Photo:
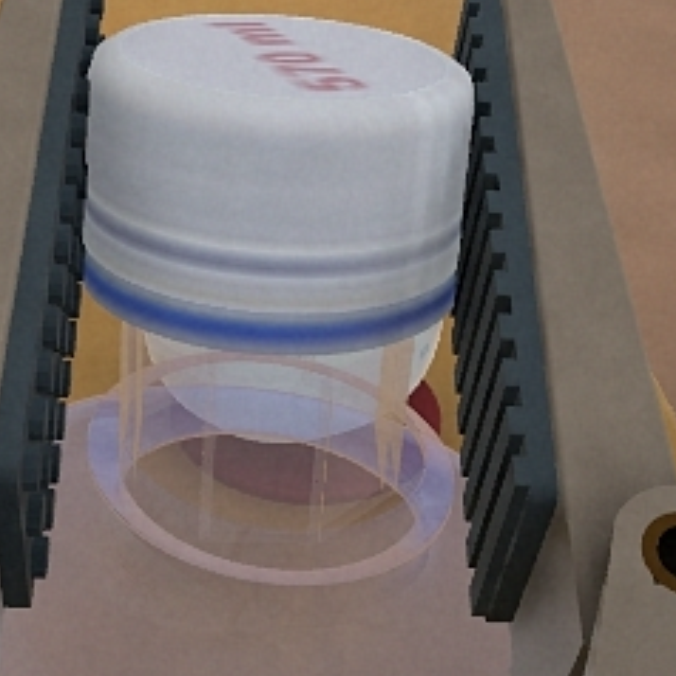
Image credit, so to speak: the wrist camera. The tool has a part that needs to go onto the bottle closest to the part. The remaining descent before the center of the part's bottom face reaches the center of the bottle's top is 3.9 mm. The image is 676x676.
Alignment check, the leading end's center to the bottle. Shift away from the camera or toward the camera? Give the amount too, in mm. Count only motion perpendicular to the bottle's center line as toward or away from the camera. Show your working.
Leading end at [270, 278], bottle at [267, 302]
Gap along the axis ≈ 3.9 mm
Pushed straight on, it lands at [268, 314]
Its miss has a component of 11.8 px toward the camera
Scale that way ≈ 5.85 px/mm
Offset = 11.8 / 5.85 = 2.0 mm
Answer: Away, 2.0 mm
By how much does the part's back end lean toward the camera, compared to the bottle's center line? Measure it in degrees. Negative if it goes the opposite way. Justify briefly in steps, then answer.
Leading end at [270, 278]
20 mm back along its center line: [284, 63]
If it were straight, that would be at [283, 76]
The difference has a component of 15.6 px away from the camera
At about 4.78 px/mm, that's 15.6 / 4.78 = 3.3 mm
Its back end leans asin(3.3 / 20) = 9° that way, so its leading end points toward the camera
Answer: -9
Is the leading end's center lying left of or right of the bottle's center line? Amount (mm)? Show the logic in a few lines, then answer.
Leading end at [270, 278], bottle at [267, 302]
Gap along the axis ≈ 3.9 mm
Pushed straight on, it lands at [268, 314]
Its miss has a component of 1.4 px right
Scale that way ≈ 10.87 px/mm
Offset = 1.4 / 10.87 = 0.1 mm
Answer: Right, 0.1 mm
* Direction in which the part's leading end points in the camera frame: [-0.09, 0.94, 0.34]
